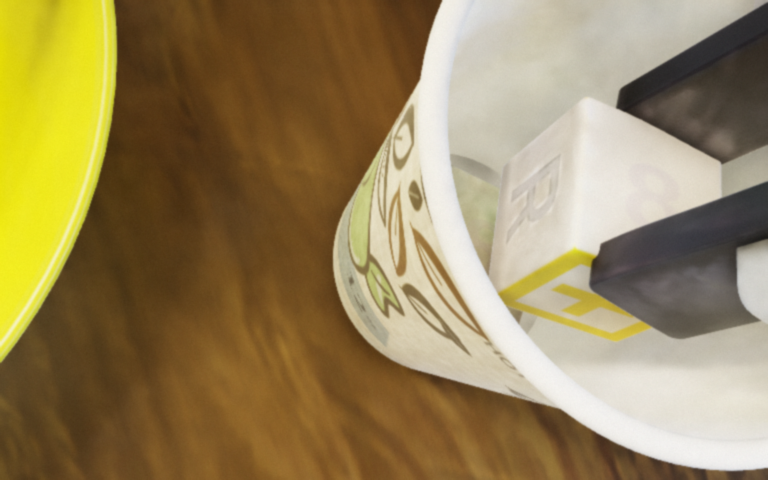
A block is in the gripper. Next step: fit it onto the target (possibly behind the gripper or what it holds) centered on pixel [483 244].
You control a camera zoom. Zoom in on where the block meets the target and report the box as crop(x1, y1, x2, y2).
crop(300, 50, 680, 430)
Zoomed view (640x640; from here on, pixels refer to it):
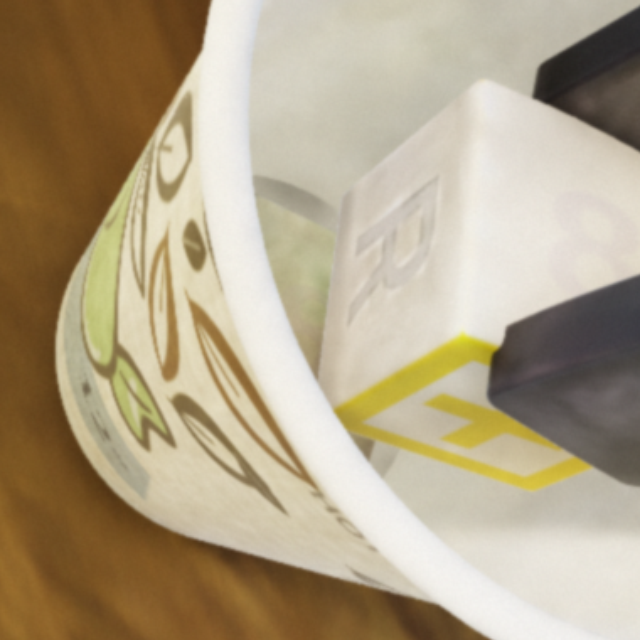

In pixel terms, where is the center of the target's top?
[309, 327]

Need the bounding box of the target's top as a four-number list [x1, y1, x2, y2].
[176, 186, 433, 470]

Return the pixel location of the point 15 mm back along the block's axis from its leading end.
[512, 295]

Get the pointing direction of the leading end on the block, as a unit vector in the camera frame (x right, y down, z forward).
[-0.38, 0.35, 0.86]

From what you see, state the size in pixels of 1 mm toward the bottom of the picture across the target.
7.2

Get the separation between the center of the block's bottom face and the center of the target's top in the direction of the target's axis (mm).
32.1

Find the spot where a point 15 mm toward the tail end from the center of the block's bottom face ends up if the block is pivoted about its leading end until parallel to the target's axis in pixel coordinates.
[503, 320]

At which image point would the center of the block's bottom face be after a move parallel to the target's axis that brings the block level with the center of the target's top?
[320, 378]

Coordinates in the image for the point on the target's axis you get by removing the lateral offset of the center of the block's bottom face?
[420, 283]

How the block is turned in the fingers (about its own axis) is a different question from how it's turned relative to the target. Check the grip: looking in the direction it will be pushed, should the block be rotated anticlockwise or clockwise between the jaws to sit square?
It should be rotated clockwise between the jaws.

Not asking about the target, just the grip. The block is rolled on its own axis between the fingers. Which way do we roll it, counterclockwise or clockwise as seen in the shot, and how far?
Clockwise, 6°

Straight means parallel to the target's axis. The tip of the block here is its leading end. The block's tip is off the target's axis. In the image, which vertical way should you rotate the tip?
Up

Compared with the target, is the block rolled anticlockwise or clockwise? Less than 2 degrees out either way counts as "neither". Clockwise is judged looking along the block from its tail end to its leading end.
anticlockwise

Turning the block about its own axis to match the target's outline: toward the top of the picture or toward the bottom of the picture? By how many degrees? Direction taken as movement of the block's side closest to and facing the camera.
7 degrees up

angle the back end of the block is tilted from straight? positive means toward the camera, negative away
-9°

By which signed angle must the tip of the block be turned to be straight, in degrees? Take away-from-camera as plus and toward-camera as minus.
+9°

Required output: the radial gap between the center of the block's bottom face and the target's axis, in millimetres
7.1
